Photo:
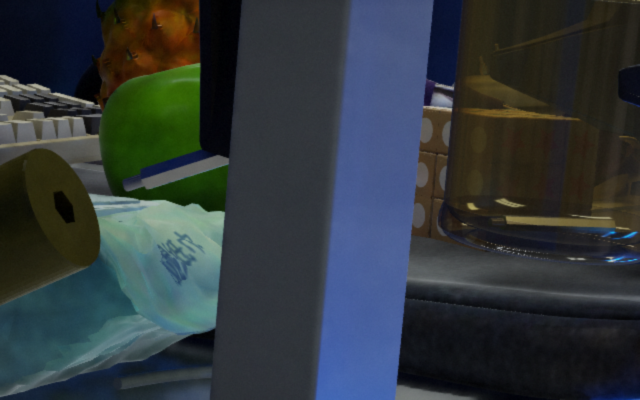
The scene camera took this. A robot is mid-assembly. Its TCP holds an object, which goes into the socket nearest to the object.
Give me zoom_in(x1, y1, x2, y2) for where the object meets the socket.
zoom_in(10, 70, 260, 320)
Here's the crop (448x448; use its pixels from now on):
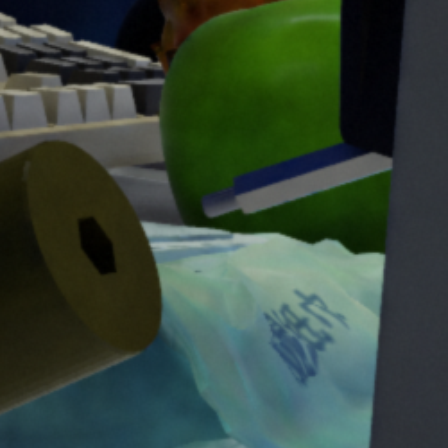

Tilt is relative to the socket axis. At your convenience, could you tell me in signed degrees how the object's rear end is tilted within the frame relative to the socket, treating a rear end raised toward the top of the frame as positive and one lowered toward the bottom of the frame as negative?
-6°

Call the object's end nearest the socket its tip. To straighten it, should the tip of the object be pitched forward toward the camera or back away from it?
The tip should be pitched back away from the camera.

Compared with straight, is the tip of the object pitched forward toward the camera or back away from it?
The tip is pitched forward toward the camera.

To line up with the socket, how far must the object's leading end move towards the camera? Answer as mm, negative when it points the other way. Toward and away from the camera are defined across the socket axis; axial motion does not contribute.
3

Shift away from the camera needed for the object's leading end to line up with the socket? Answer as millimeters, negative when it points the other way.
-3
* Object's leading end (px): (205, 207)
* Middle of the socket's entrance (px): (97, 245)
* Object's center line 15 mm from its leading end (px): (315, 172)
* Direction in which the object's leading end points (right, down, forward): [-0.93, 0.29, 0.22]
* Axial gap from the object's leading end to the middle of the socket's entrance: 14 mm
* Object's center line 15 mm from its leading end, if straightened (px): (307, 161)
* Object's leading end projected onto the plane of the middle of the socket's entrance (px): (110, 250)
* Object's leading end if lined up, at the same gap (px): (192, 202)
